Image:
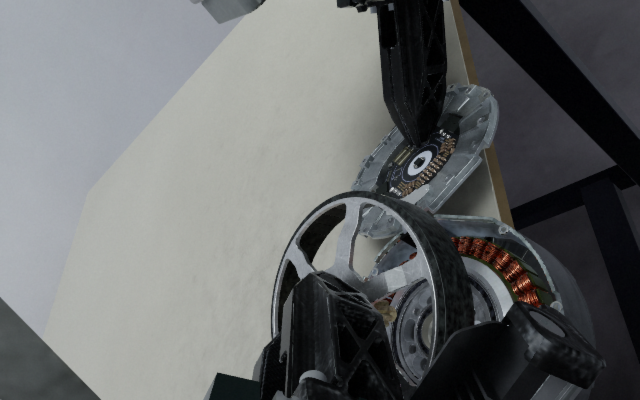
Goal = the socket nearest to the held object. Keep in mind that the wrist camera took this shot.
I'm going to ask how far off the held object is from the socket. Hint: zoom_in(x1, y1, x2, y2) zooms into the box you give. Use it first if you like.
zoom_in(350, 260, 490, 400)
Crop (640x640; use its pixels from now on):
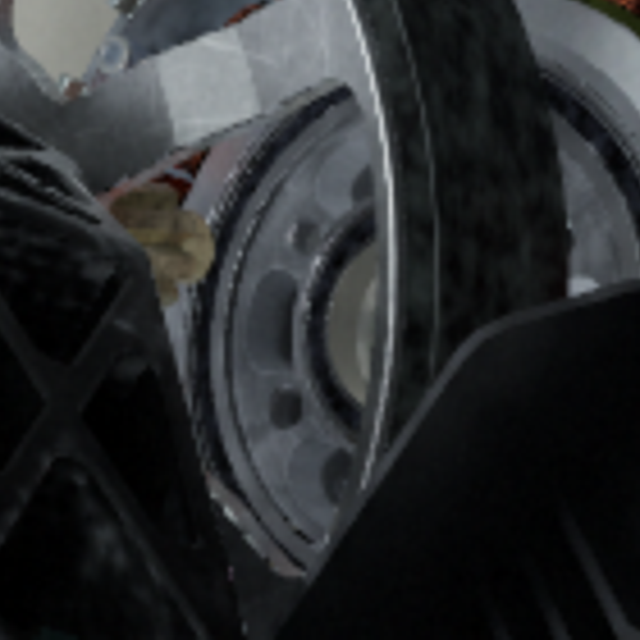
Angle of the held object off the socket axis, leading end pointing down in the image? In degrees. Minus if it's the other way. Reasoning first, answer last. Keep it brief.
Leading end at [186, 247]
10 mm back along its center line: [103, 243]
If it were straight, that would be at [104, 218]
The difference has a component of 23.1 px down in the image
At about 12.65 px/mm, that's 23.1 / 12.65 = 1.8 mm
Its back end leans asin(1.8 / 10) = 10° that way, so its leading end points up in the image
Answer: -10
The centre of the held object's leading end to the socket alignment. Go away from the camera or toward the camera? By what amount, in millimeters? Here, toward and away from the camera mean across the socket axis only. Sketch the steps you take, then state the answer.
Leading end at [186, 247], socket at [401, 322]
Gap along the axis ≈ 15.6 mm
Pushed straight in, it lands at [304, 287]
Its miss has a component of 102.6 px away from the camera
Scale that way ≈ 9.52 px/mm
Offset = 102.6 / 9.52 = 10.8 mm
Answer: toward, 10.8 mm
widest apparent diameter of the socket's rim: 184 px
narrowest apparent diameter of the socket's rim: 148 px
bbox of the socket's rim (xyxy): [328, 232, 478, 415]
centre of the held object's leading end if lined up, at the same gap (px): [281, 281]
